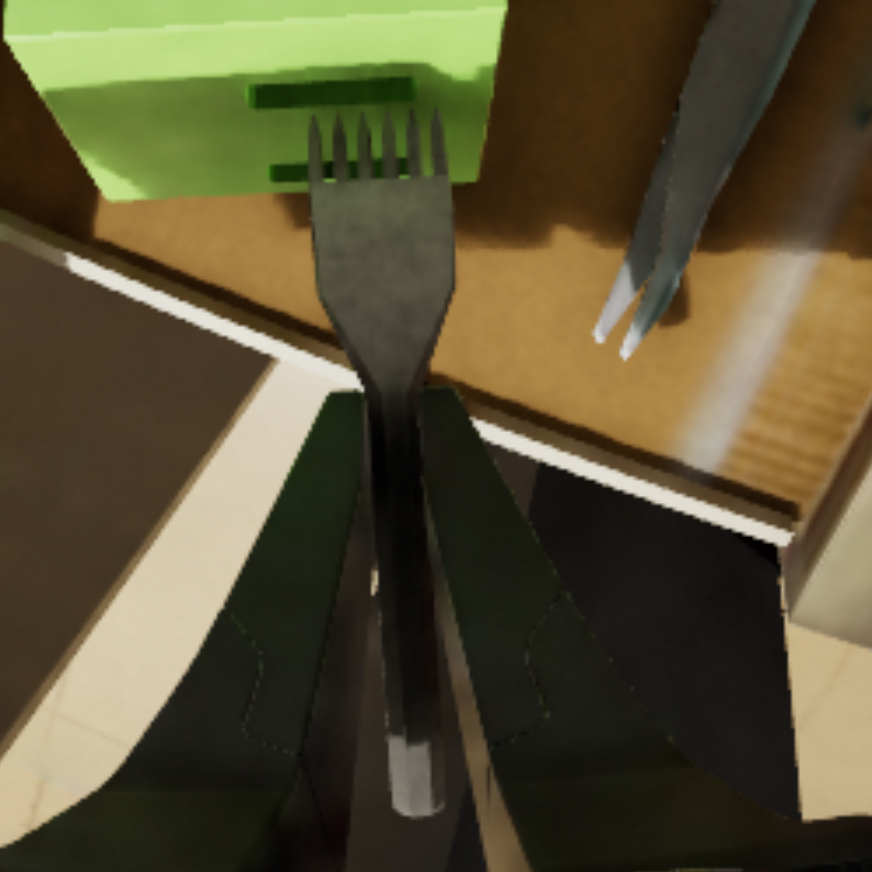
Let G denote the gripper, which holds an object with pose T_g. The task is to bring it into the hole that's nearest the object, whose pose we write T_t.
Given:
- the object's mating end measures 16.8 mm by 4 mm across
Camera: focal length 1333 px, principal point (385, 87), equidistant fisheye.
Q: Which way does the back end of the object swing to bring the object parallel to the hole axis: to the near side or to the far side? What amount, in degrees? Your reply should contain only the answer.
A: Near side, 18°
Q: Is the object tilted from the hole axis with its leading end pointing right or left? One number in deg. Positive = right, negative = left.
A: -1
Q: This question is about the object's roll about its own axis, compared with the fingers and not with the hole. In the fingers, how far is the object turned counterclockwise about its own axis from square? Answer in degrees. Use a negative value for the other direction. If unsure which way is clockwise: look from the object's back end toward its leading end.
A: -5
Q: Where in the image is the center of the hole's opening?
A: (331, 93)
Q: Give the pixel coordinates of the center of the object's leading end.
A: (374, 111)
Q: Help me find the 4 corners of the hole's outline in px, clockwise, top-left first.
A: (242, 85), (417, 76), (416, 101), (249, 110)
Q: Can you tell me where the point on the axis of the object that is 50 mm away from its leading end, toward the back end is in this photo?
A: (401, 527)
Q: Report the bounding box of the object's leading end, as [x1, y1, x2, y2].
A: [310, 107, 439, 115]
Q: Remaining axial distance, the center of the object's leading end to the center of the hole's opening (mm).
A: 2.9 mm
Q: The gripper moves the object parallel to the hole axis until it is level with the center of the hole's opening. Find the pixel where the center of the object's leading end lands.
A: (373, 89)
